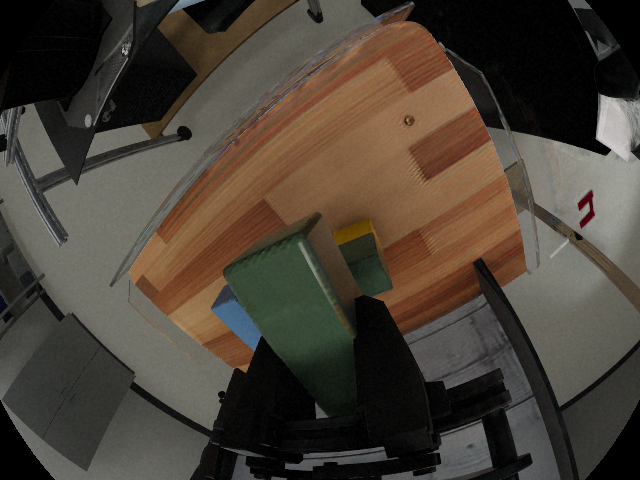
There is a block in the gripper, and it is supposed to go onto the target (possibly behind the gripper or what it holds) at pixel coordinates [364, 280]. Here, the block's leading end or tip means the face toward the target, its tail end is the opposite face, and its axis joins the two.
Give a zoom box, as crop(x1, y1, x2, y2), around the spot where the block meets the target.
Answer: crop(210, 140, 500, 430)
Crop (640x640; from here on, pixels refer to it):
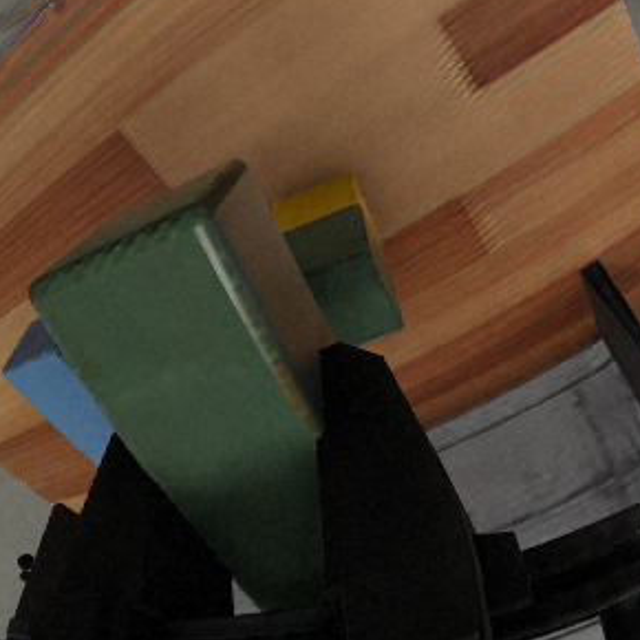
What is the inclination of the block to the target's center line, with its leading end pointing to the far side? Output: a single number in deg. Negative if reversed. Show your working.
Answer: Leading end at (278, 390)
20 mm back along its center line: (264, 458)
If it were straight, that would be at (273, 473)
The difference has a component of 13.1 px to the near side
At about 3.45 px/mm, that's 13.1 / 3.45 = 3.8 mm
Its tail end leans asin(3.8 / 20) = 11° that way, so its leading end points to the far side
Final answer: 11
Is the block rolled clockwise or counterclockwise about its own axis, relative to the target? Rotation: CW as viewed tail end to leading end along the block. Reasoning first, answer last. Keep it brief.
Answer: Across its leading end, its midline runs from (212, 411) to (350, 365)
Matched to the target, that would run from (213, 413) to (348, 362)
So it's rolled about 3° clockwise
Final answer: Clockwise
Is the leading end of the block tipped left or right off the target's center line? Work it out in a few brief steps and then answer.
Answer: Leading end at (278, 390)
20 mm back along its center line: (264, 458)
If it were straight, that would be at (273, 473)
The difference has a component of 8.2 px left
At about 6.03 px/mm, that's 8.2 / 6.03 = 1.4 mm
Its tail end leans asin(1.4 / 20) = 4° that way, so its leading end points right
Final answer: Right
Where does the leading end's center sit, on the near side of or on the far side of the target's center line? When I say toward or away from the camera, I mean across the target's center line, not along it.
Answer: Near side
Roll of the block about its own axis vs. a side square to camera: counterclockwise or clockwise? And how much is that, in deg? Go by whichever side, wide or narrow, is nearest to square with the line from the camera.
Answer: Counterclockwise, 35°
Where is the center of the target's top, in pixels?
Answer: (340, 311)
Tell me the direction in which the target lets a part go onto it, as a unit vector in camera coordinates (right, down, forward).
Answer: [0.09, -0.47, 0.88]
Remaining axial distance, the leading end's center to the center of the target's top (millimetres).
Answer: 43.0 mm
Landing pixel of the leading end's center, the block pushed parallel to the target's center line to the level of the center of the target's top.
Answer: (283, 269)
